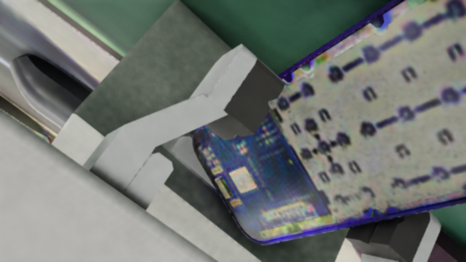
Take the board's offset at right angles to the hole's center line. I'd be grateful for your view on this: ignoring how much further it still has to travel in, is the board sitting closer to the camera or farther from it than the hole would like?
closer
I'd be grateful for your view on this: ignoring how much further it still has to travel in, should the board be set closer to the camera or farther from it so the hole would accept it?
farther
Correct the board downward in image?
No
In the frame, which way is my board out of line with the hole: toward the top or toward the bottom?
bottom
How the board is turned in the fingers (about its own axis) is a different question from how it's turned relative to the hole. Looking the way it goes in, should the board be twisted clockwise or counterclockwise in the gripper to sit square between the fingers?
It should be twisted counterclockwise in the gripper.
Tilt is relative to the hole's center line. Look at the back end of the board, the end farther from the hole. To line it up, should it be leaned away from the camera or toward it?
Toward it
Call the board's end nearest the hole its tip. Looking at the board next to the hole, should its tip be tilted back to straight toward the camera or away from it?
Its tip should be tilted back away from the camera.
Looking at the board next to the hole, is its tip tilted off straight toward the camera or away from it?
Its tip is tilted off toward the camera.
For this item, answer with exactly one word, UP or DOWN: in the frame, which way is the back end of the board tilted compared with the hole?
UP
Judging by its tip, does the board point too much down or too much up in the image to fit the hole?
down
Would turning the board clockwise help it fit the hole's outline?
No.
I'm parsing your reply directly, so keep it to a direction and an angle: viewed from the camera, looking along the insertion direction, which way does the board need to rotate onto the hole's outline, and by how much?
counterclockwise 23°
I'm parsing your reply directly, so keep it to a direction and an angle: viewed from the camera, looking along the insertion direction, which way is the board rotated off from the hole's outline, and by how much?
clockwise 23°
